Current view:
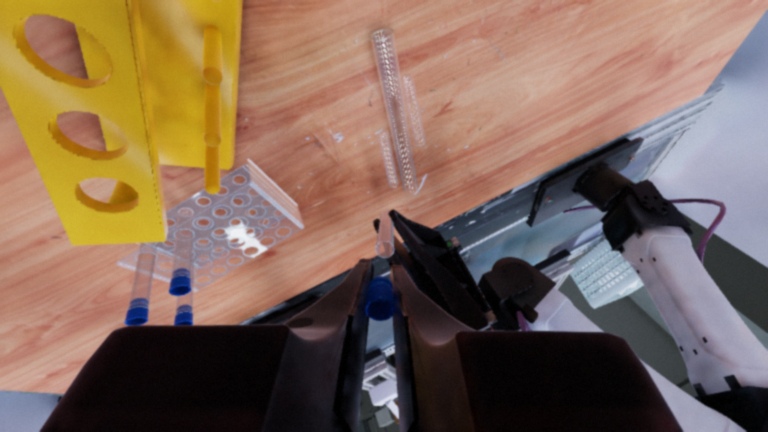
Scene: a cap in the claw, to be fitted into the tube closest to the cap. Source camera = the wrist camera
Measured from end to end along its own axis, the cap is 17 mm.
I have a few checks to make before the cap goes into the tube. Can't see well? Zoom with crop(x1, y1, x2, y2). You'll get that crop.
crop(300, 210, 440, 350)
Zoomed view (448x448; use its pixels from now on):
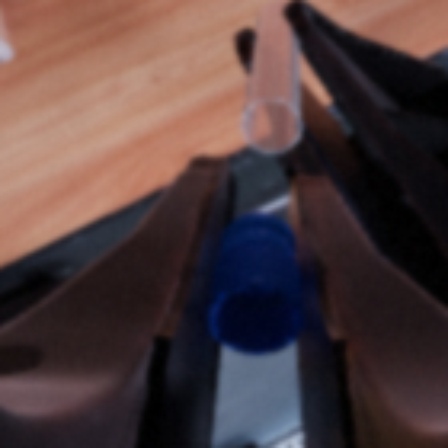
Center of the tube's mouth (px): (271,125)
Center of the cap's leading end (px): (258,235)
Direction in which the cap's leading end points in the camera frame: [0.02, -0.46, 0.89]
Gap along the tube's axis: 46.9 mm
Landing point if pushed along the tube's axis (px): (268,110)
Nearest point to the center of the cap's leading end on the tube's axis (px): (263,254)
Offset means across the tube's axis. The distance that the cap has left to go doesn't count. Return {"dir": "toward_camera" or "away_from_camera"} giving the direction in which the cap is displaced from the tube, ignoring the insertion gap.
{"dir": "toward_camera"}
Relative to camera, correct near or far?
Far
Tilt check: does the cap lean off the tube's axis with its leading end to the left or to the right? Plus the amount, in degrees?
1 degree left
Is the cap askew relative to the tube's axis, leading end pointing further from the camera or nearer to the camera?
Nearer
